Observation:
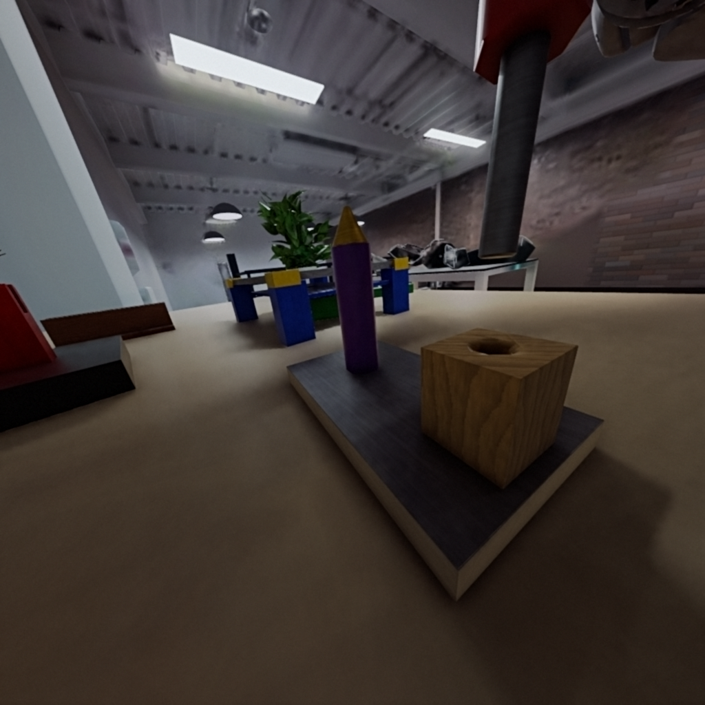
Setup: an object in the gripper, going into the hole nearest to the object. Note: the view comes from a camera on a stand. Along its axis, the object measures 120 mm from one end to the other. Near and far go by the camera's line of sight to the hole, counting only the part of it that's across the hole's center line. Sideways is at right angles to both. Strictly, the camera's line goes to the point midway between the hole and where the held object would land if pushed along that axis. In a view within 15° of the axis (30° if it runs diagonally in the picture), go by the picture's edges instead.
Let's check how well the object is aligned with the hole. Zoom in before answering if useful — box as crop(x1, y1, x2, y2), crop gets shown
crop(345, 120, 705, 480)
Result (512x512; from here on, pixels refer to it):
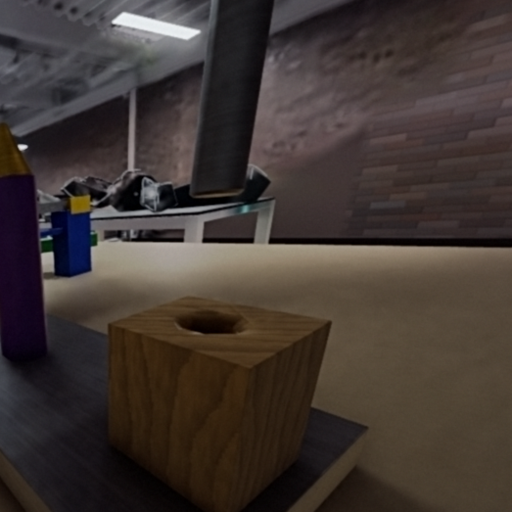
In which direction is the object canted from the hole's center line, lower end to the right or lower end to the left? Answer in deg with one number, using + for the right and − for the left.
-2
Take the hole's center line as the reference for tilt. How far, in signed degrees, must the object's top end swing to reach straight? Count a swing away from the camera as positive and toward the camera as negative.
-5°
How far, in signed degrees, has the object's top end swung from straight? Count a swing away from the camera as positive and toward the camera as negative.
+5°
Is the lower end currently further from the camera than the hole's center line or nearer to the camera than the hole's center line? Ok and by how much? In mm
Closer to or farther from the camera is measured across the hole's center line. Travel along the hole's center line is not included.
Nearer, 2.3 mm
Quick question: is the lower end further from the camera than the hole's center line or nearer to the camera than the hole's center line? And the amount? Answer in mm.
Nearer, 2.3 mm
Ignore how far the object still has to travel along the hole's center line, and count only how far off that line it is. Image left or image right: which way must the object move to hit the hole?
Image right
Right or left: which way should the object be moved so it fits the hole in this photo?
right
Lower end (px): (215, 195)
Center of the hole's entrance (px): (210, 321)
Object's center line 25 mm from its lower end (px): (238, 27)
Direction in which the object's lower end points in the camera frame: [0.04, 0.95, 0.30]
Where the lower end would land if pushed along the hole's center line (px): (201, 325)
